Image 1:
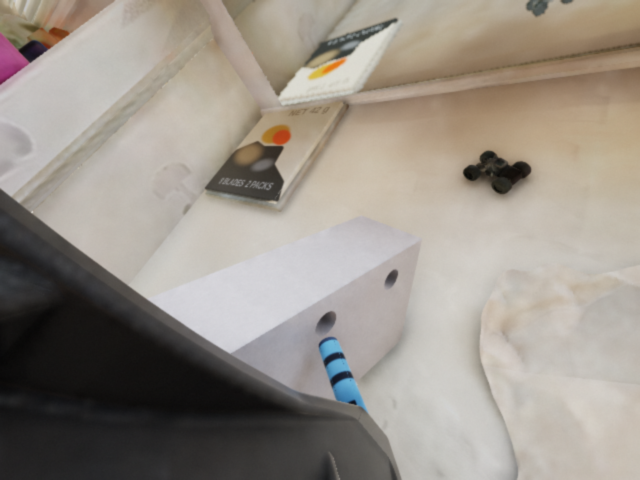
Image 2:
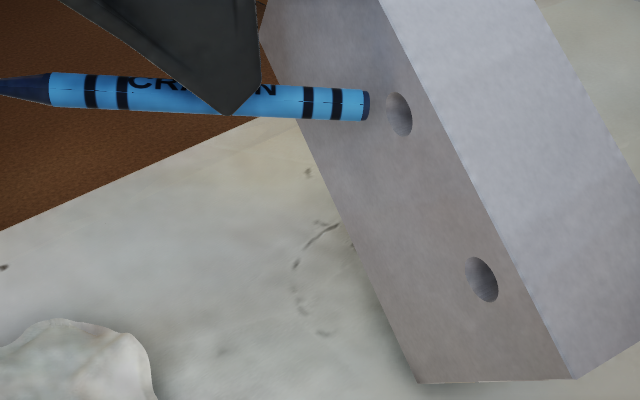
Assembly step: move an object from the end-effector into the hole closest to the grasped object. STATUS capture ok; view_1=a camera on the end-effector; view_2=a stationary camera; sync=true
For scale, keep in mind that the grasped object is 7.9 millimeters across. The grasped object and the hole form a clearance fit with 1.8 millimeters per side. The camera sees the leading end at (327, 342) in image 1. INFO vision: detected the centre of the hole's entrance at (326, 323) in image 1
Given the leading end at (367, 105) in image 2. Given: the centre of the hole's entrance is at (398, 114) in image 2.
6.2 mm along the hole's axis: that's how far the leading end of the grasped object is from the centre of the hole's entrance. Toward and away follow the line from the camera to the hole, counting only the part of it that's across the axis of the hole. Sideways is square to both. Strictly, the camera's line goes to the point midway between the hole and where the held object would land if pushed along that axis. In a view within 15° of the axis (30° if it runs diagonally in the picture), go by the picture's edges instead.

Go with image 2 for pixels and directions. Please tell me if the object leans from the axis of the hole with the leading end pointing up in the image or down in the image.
Down
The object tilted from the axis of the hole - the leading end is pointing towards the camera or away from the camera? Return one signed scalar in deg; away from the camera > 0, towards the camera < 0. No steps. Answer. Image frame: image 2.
-15.0
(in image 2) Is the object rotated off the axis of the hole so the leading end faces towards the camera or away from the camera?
Towards
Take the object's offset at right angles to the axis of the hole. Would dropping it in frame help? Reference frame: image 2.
Yes
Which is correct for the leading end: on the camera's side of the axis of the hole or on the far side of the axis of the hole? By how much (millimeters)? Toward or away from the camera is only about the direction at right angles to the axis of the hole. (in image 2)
2.8 mm to the far side
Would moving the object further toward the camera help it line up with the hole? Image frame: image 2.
Yes
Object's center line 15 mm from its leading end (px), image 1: (342, 380)
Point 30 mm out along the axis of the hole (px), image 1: (388, 375)
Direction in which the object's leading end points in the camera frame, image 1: [-0.30, -0.55, 0.78]
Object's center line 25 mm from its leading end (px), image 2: (266, 100)
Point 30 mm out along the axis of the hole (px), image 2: (291, 150)
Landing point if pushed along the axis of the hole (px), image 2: (387, 99)
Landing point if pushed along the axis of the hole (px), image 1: (316, 332)
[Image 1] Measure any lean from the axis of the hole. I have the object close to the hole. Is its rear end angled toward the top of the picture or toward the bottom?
Bottom
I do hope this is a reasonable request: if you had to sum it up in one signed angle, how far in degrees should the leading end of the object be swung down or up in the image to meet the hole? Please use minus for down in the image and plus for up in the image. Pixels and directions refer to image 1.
-24.0°
